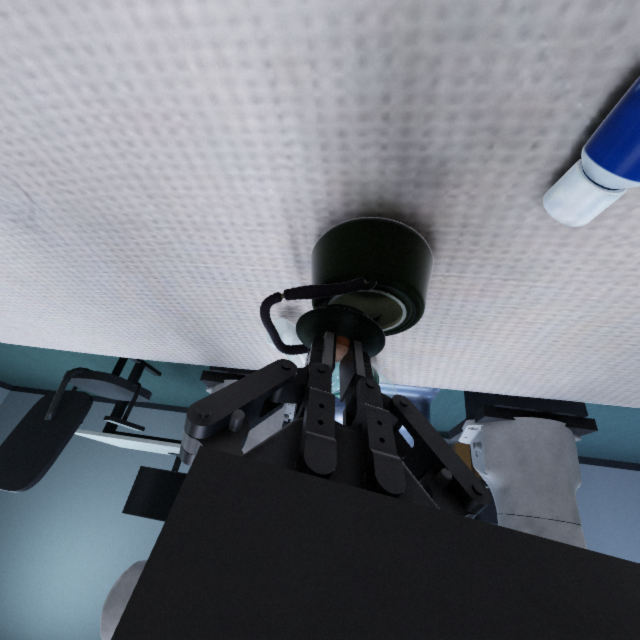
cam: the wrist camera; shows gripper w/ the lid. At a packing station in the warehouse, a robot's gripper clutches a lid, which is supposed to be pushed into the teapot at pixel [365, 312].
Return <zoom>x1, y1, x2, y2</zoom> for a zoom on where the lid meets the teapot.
<zoom>210, 220, 430, 440</zoom>
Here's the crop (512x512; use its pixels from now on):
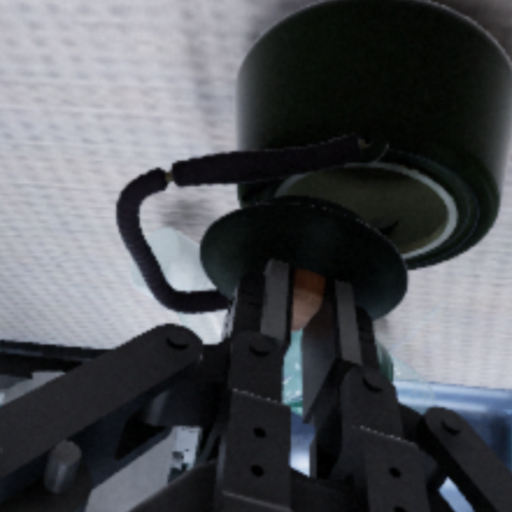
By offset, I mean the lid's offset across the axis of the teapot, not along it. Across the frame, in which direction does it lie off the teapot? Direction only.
left
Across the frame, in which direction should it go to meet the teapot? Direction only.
right
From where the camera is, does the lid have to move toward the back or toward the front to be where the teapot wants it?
back
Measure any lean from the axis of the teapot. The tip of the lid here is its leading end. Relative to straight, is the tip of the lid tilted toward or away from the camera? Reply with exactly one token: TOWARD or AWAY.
AWAY
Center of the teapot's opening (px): (362, 216)
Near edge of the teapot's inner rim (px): (370, 166)
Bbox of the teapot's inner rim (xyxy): [281, 166, 449, 258]
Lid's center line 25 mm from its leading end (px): (294, 310)
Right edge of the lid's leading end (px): (378, 249)
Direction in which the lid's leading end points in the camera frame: [0.20, -0.80, 0.57]
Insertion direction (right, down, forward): [0.15, -0.85, 0.51]
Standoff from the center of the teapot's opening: 17.2 mm
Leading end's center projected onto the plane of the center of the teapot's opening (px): (314, 192)
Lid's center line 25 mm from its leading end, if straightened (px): (298, 314)
